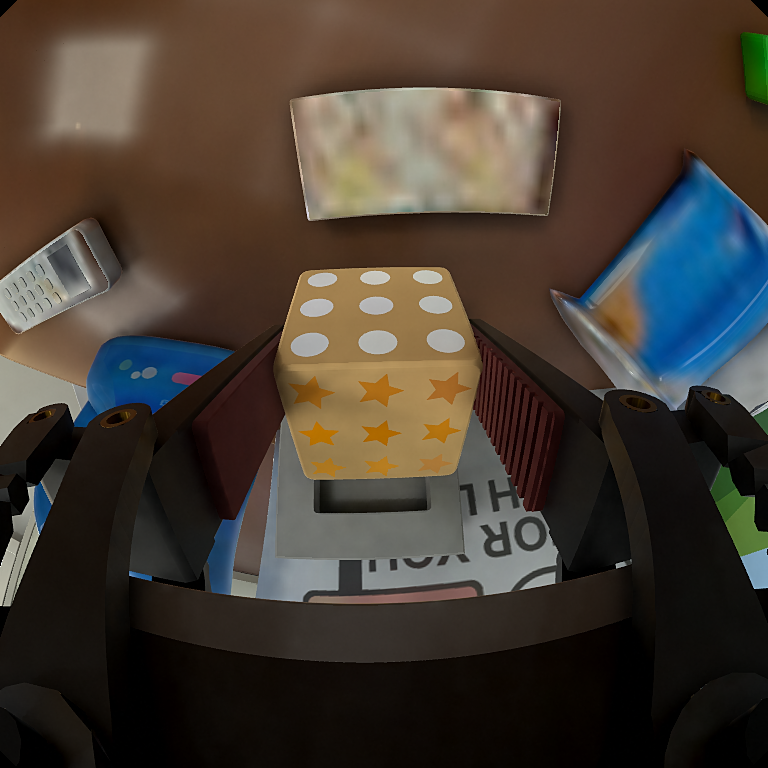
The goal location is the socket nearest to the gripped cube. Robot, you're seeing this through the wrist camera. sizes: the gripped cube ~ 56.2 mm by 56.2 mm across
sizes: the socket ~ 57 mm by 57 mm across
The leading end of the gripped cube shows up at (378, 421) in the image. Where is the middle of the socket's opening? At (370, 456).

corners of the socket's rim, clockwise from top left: (316, 405), (423, 402), (431, 510), (313, 513)
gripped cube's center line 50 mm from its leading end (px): (376, 321)
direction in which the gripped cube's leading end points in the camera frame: [0.00, 0.71, 0.70]
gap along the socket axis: 35.1 mm
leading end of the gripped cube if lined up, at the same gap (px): (367, 433)
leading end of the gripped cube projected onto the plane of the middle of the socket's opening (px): (379, 446)

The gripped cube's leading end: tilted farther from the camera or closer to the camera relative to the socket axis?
closer

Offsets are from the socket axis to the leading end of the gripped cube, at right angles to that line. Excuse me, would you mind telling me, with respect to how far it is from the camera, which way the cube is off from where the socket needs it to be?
Too far from the camera

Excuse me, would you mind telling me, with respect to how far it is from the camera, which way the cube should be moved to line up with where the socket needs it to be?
Nearer the camera

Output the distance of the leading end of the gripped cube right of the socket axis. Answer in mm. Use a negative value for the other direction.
4.8

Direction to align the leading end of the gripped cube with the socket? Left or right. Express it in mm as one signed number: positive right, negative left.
-4.8

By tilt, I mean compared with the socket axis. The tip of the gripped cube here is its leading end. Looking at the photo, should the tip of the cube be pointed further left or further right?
It should be pointed further right.

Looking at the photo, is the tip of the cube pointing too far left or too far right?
It's pointing too far left.

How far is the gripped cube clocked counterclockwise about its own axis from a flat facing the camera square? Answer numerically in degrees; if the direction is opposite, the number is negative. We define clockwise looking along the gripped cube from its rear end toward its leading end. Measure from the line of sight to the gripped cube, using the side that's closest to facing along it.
1
